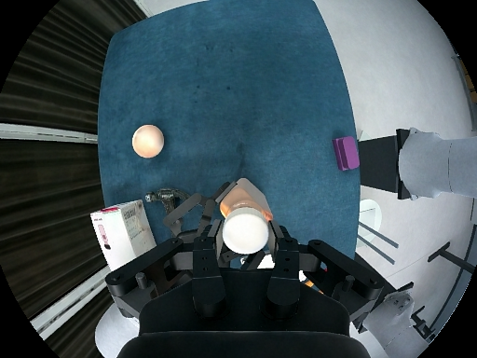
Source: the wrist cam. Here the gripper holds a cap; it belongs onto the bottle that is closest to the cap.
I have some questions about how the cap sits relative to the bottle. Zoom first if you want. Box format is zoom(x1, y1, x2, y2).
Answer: zoom(200, 170, 300, 270)
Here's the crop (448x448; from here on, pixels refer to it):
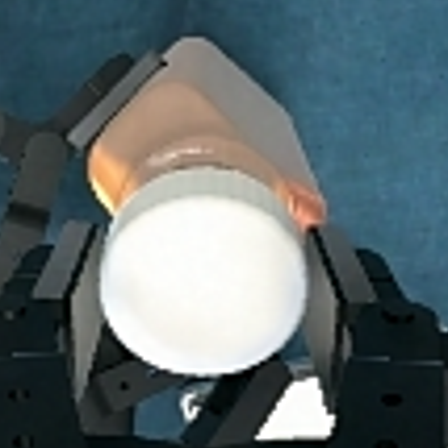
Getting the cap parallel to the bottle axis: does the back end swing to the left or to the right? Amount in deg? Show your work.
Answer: Leading end at (204, 256)
10 mm back along its center line: (204, 281)
If it were straight, that would be at (203, 274)
The difference has a component of 1.5 px to the right
At about 5.17 px/mm, that's 1.5 / 5.17 = 0.3 mm
Its back end leans asin(0.3 / 10) = 2° that way, so its leading end points to the left
Answer: left, 2°
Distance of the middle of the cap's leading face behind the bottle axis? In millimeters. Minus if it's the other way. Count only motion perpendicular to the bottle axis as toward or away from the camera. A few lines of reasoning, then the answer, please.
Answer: Leading end at (204, 256), bottle at (204, 238)
Gap along the axis ≈ 10.5 mm
Pushed straight on, it lands at (205, 239)
Its miss has a component of 1.0 px away from the viewer
Scale that way ≈ 4.23 px/mm
Offset = 1.0 / 4.23 = 0.2 mm
Answer: +0.2
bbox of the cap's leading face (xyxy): [105, 166, 302, 336]
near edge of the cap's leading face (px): (211, 166)
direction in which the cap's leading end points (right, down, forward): [0.04, -0.23, 0.97]
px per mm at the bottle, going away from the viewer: 4.2
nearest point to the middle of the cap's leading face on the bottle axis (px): (202, 255)
